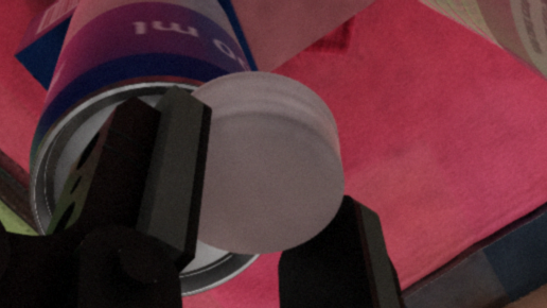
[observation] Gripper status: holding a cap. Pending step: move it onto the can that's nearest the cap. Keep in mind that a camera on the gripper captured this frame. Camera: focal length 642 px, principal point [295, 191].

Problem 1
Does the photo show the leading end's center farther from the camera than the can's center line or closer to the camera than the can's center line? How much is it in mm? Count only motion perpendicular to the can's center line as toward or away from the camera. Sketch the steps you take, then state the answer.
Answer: Leading end at [254, 143], can at [163, 194]
Gap along the axis ≈ 5.7 mm
Pushed straight on, it lands at [250, 131]
Its miss has a component of 45.2 px closer to the camera
Scale that way ≈ 4.35 px/mm
Offset = 45.2 / 4.35 = 10.4 mm
Final answer: 10.4 mm closer

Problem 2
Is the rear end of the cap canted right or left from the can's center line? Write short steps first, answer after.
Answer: Leading end at [254, 143]
10 mm back along its center line: [254, 177]
If it were straight, that would be at [263, 168]
The difference has a component of 9.7 px left
At about 5.5 px/mm, that's 9.7 / 5.5 = 1.8 mm
Its rear end leans asin(1.8 / 10) = 10° that way, so its leading end points right
Final answer: left

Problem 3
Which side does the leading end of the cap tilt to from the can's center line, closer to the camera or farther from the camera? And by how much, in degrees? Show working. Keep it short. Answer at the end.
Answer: Leading end at [254, 143]
10 mm back along its center line: [254, 177]
If it were straight, that would be at [263, 168]
The difference has a component of 8.4 px farther from the camera
At about 4.8 px/mm, that's 8.4 / 4.8 = 1.8 mm
Its rear end leans asin(1.8 / 10) = 10° that way, so its leading end points closer to the camera
Final answer: 10° closer

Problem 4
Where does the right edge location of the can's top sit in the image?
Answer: [266, 173]

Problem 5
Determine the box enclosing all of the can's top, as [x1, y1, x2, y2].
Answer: [52, 96, 266, 279]

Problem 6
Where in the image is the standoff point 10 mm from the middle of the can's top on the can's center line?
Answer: [165, 220]
